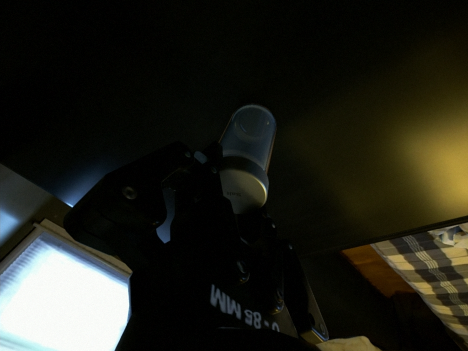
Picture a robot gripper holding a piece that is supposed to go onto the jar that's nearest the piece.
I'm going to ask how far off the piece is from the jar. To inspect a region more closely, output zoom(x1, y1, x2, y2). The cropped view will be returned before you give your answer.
zoom(180, 110, 300, 230)
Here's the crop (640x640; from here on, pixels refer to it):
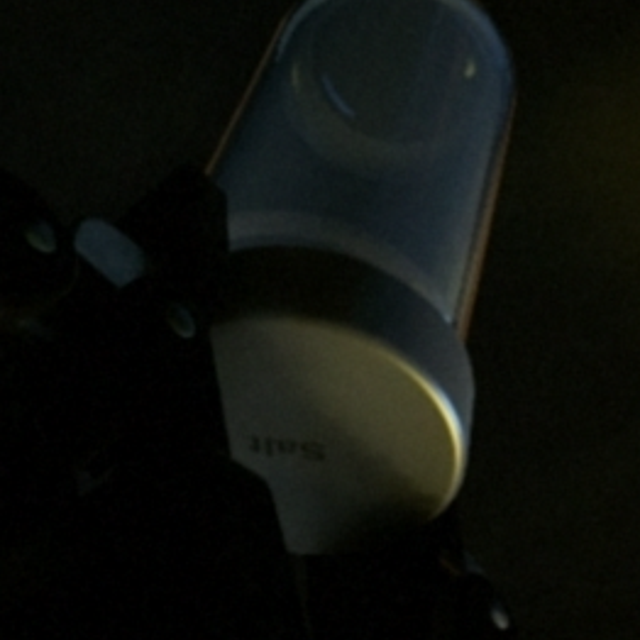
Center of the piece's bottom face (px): (305, 375)
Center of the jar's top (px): (297, 350)
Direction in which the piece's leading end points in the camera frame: [0.18, -0.67, 0.72]
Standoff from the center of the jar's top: 3.9 mm
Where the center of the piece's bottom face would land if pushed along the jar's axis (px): (312, 355)
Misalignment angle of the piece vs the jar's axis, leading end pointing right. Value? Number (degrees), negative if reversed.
-3
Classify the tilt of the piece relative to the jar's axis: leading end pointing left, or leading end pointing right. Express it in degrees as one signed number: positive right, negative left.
-3
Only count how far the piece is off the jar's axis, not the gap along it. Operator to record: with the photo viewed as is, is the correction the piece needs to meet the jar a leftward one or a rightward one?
Leftward
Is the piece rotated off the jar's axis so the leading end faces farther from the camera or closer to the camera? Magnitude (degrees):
Farther, 1°
